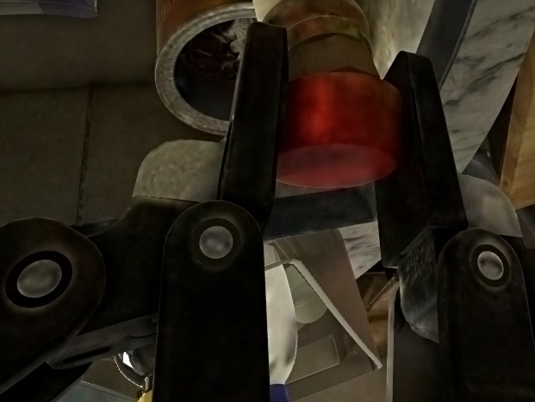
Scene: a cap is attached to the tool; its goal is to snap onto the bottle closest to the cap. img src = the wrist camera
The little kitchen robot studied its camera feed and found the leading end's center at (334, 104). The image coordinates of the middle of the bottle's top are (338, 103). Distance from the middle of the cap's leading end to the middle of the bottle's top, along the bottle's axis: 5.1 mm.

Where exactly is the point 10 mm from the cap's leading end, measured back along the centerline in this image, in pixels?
(335, 151)
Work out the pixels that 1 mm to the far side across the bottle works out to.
3.1
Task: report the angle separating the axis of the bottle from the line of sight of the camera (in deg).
49°
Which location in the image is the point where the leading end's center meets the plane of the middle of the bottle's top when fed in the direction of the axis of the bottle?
(328, 85)
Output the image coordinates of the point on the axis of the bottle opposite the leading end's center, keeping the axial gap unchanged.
(344, 121)
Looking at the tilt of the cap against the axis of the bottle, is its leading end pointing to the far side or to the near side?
Near side
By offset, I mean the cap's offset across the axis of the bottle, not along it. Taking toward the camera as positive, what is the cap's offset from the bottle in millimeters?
6 mm
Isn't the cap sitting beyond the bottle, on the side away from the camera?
No
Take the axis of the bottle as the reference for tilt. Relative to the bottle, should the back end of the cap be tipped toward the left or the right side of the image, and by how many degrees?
Toward the right side, 16 degrees
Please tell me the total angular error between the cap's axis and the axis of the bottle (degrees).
19°
